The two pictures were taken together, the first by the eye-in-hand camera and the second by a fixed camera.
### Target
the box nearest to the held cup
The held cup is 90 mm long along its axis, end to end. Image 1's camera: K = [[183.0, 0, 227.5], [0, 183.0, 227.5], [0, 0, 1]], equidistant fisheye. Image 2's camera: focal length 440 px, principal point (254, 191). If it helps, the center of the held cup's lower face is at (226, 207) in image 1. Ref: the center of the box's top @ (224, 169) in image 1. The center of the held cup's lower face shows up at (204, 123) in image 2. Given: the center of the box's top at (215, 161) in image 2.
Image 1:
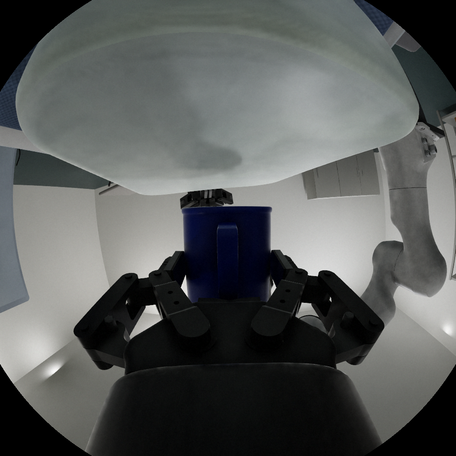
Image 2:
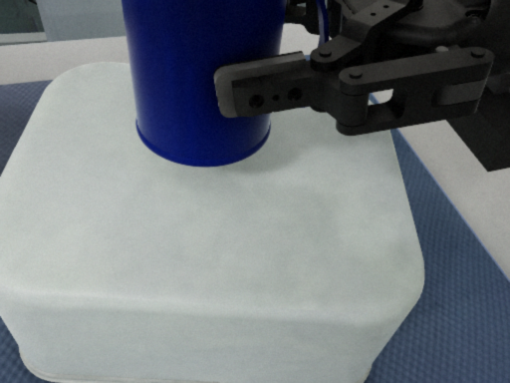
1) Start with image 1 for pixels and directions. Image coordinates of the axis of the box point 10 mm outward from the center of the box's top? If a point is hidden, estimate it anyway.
(225, 182)

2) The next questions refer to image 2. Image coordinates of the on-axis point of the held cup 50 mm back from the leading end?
(205, 37)

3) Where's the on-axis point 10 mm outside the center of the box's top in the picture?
(216, 149)

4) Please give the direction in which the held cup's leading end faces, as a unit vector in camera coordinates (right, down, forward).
[-0.09, 0.70, 0.71]

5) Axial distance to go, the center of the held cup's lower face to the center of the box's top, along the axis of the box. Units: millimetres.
29 mm

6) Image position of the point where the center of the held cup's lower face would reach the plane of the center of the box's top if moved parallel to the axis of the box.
(203, 160)

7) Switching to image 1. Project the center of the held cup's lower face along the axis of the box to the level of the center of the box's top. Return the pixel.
(222, 172)

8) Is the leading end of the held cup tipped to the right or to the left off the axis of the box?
right

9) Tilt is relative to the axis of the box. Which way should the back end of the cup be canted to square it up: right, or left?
It should be canted right.

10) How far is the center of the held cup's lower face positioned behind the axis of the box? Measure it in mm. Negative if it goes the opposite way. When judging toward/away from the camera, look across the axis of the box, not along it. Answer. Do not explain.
7

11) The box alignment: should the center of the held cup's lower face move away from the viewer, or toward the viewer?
toward
